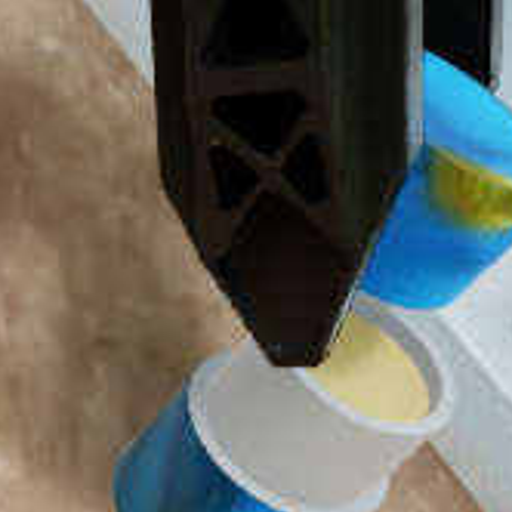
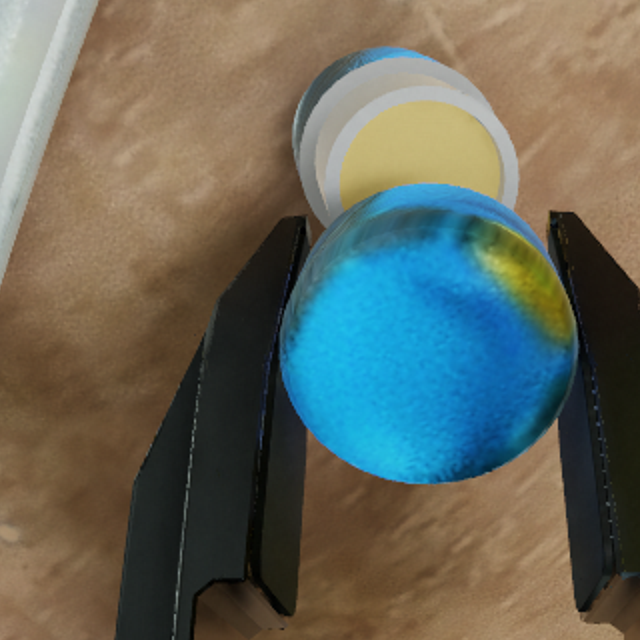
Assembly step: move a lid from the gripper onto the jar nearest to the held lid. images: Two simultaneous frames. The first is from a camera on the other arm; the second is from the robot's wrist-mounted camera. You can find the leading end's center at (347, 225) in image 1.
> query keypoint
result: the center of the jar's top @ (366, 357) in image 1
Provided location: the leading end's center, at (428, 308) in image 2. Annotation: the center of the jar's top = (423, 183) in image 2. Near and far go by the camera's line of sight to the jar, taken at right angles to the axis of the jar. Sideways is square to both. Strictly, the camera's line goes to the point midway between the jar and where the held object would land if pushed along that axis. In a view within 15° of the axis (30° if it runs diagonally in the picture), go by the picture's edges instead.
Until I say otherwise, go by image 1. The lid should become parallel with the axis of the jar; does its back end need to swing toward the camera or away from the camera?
toward

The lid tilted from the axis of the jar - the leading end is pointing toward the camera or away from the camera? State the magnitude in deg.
toward, 11 degrees

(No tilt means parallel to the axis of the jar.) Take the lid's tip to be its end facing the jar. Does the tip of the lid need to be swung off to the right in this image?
Yes.

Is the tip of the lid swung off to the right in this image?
No.

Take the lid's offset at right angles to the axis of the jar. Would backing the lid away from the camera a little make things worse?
Yes
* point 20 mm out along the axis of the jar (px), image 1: (468, 254)
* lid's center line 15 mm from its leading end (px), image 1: (434, 136)
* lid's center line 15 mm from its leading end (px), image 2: (428, 350)
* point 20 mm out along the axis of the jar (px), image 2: (455, 219)
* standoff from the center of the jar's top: 12.2 mm
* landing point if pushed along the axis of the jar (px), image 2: (412, 279)
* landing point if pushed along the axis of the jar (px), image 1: (291, 288)
